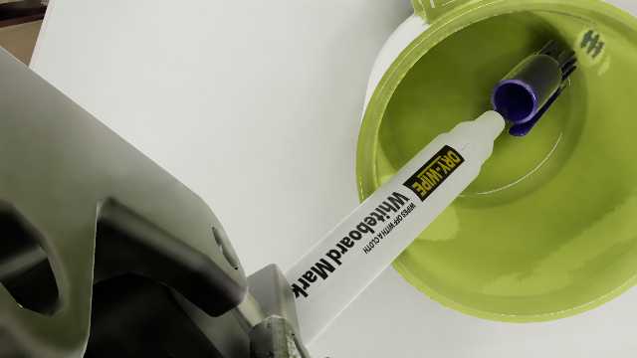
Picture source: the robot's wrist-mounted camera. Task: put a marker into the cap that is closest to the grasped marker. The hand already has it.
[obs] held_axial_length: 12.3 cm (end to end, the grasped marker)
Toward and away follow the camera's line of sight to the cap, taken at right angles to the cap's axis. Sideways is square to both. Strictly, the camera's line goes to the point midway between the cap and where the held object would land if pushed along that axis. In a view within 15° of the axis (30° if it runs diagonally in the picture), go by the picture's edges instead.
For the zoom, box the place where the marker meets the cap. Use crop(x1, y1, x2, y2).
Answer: crop(440, 20, 620, 200)
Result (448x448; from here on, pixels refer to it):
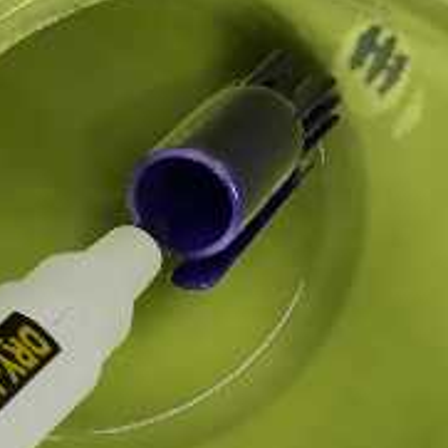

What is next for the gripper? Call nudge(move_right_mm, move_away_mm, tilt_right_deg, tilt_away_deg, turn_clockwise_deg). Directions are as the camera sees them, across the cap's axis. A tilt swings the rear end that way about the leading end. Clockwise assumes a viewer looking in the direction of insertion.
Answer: nudge(-0.1, 8.0, 1, -5, 0)
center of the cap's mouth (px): (182, 204)
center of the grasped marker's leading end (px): (163, 224)
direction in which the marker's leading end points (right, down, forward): [0.64, -0.51, 0.58]
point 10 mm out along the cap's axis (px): (150, 236)
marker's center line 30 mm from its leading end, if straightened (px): (49, 340)
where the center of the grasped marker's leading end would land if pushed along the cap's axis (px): (222, 165)
